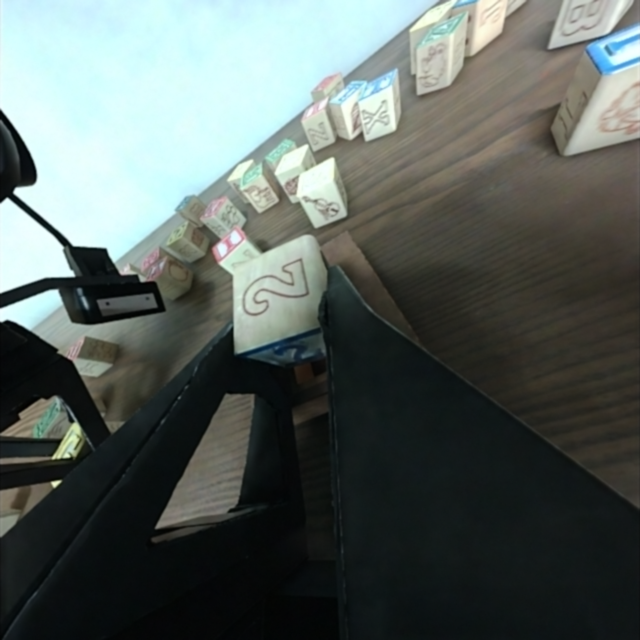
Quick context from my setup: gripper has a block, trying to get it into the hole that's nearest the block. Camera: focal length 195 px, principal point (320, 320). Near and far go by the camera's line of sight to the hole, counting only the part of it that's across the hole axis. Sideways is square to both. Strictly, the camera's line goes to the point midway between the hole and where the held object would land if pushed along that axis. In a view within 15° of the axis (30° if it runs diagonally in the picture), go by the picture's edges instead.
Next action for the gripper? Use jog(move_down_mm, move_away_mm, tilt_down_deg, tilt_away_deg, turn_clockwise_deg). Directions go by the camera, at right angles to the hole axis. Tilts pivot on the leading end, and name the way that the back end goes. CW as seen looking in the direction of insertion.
jog(0.0, -4.1, 0, 9, -8)

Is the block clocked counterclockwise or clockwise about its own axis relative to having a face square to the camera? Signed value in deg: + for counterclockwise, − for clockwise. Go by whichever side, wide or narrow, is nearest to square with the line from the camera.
-33.7
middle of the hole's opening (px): (321, 333)
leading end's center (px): (312, 324)
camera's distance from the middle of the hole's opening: 8.1 cm
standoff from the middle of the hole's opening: 3 mm
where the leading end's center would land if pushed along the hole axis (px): (315, 327)
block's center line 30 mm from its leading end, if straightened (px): (265, 283)
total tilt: 8.6°
